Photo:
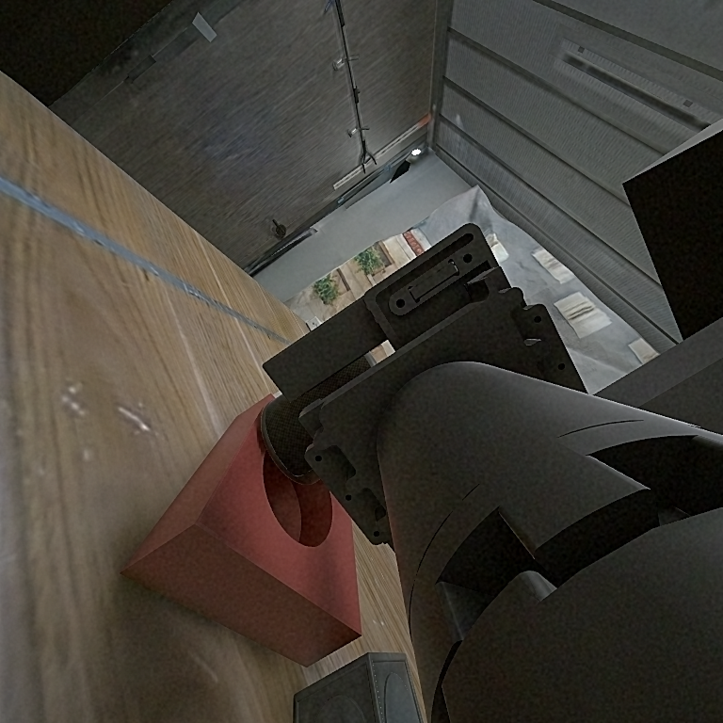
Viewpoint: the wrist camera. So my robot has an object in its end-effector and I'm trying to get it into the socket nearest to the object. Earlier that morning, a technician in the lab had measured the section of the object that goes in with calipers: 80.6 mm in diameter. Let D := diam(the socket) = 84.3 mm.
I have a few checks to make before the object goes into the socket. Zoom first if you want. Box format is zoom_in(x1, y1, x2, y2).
zoom_in(120, 260, 460, 600)
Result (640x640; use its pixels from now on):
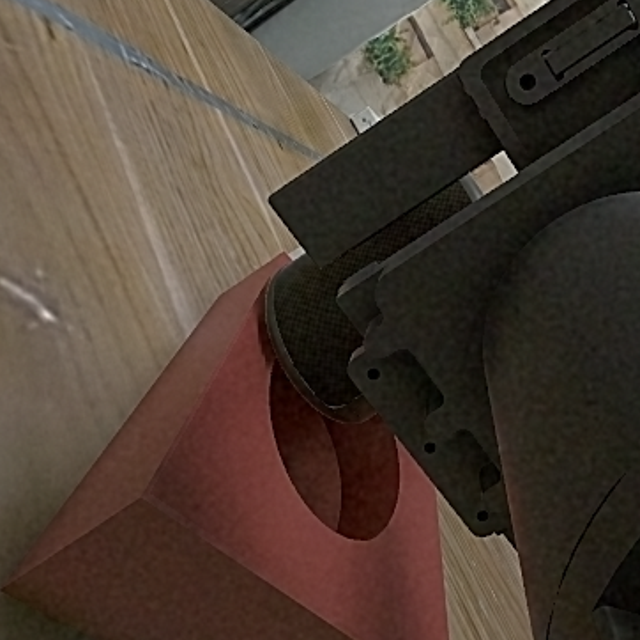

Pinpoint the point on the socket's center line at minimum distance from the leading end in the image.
(348, 418)

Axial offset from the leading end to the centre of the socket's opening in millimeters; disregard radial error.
3 mm

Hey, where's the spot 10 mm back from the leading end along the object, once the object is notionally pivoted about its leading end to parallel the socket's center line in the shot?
(340, 330)

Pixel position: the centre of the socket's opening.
(342, 422)

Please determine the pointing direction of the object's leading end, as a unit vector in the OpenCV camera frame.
[-0.83, 0.55, 0.06]

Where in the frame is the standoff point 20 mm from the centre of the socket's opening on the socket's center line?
(380, 398)

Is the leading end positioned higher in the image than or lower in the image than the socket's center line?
higher

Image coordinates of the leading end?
(323, 341)

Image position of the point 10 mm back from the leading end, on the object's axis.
(340, 330)

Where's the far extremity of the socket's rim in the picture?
(377, 390)

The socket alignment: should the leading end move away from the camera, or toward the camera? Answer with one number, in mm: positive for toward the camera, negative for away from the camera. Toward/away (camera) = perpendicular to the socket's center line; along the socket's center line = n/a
11

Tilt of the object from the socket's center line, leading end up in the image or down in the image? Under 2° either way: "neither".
neither

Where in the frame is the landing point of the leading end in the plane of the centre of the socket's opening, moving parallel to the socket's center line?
(318, 344)
